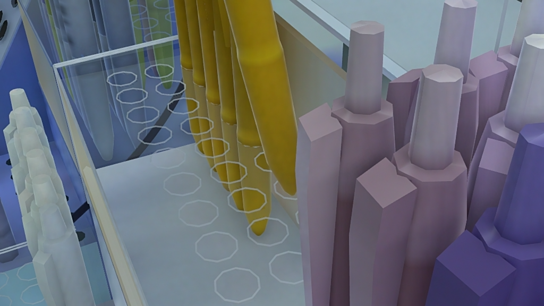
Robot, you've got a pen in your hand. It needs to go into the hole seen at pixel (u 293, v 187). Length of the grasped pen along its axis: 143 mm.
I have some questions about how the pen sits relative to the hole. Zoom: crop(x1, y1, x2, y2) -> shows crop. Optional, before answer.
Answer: crop(230, 100, 360, 230)
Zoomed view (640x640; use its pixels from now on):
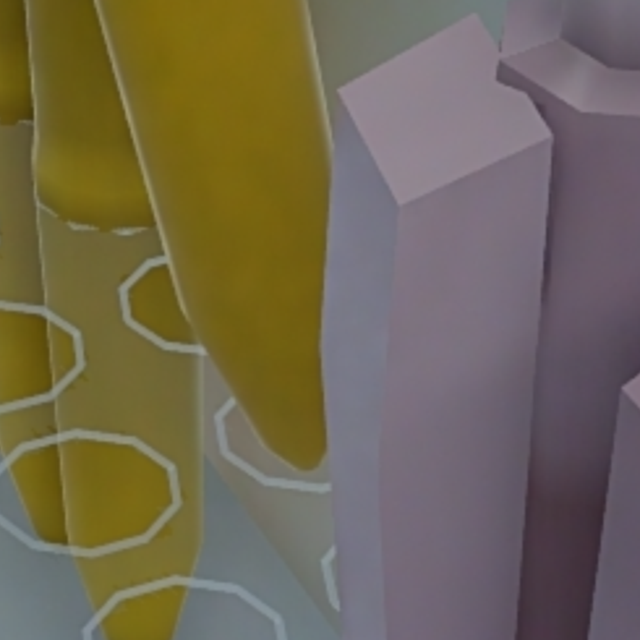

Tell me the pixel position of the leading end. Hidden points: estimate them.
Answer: (307, 460)

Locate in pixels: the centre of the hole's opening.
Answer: (310, 430)

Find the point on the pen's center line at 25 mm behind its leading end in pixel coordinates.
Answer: (231, 147)

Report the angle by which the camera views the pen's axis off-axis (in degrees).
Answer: 51°

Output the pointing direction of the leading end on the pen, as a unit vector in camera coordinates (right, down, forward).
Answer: [0.20, 0.79, 0.57]

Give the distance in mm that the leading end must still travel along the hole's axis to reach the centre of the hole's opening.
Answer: 2.7 mm

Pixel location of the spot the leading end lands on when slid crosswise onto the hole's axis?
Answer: (310, 399)

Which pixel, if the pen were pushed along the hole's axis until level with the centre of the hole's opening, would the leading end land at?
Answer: (307, 492)

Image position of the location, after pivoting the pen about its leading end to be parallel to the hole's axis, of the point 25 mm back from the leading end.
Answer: (306, 140)

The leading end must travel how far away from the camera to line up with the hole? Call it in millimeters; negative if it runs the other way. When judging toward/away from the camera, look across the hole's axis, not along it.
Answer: 6.4

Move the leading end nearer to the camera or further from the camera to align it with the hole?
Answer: Further
